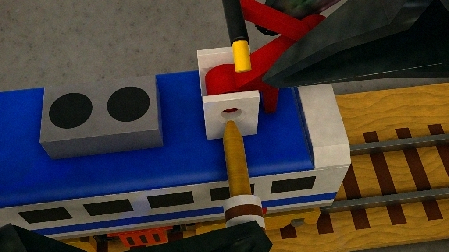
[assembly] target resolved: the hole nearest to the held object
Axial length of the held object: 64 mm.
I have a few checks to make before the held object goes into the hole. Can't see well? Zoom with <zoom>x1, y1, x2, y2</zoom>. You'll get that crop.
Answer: <zoom>180, 90, 280, 190</zoom>
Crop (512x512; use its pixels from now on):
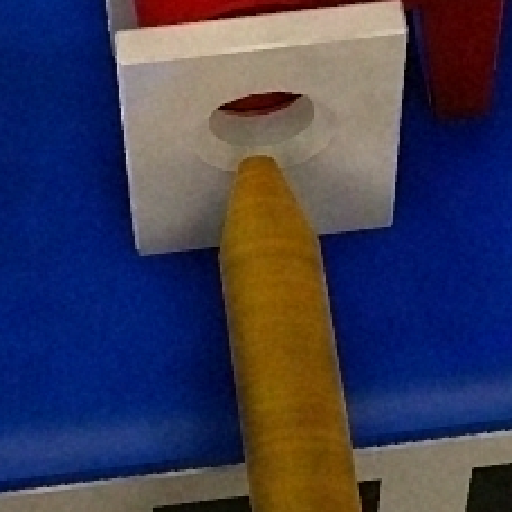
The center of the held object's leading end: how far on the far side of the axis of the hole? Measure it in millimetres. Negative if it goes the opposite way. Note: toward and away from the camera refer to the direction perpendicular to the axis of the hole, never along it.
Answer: 3
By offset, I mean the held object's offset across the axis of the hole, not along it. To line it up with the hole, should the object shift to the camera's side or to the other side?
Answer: the camera's side
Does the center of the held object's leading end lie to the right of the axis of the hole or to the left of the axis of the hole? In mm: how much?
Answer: left, 1 mm
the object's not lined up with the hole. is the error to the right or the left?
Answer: to the left
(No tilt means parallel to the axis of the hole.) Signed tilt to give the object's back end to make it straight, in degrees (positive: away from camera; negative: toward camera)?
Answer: +3°
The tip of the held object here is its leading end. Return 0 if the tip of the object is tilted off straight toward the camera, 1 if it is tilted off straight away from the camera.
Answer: 1
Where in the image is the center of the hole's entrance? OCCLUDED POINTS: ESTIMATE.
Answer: (264, 131)
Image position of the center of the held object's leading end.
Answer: (257, 166)
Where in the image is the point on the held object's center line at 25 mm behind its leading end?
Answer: (297, 445)
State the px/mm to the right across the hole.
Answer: 12.6
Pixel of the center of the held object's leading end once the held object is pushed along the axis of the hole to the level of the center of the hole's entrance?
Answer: (254, 151)
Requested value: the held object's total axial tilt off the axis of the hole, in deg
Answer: 3 degrees
